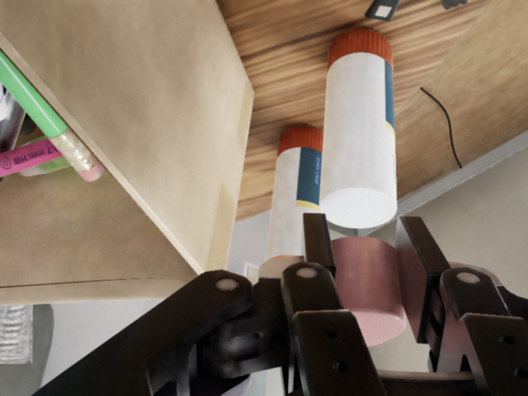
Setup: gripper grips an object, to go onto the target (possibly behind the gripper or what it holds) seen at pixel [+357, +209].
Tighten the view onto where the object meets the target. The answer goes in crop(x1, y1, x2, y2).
crop(260, 160, 480, 380)
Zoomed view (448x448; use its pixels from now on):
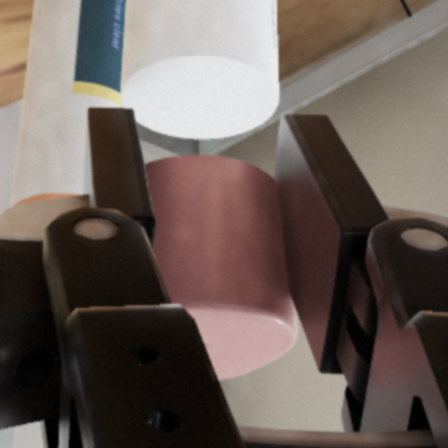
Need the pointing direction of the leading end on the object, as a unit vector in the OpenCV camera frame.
[0.07, -0.79, 0.61]
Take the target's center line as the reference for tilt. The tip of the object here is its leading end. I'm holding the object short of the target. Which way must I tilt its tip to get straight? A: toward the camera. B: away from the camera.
A
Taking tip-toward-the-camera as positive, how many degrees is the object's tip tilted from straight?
-4 degrees
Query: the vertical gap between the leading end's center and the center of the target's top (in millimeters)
21 mm
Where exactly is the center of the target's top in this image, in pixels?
[198, 100]
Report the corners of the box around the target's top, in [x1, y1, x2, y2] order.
[120, 55, 278, 139]
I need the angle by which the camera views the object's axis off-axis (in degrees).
59°
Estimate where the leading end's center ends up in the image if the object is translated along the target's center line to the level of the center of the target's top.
[197, 91]
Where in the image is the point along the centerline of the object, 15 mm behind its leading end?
[198, 287]
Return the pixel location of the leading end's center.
[195, 201]
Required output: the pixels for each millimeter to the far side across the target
3.1
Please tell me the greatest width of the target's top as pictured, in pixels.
158 px
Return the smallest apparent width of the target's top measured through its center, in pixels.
84 px
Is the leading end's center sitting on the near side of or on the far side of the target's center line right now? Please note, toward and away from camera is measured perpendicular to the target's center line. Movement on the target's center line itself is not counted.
near side
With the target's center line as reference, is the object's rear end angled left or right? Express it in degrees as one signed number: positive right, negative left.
+3
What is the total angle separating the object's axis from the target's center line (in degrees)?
5°
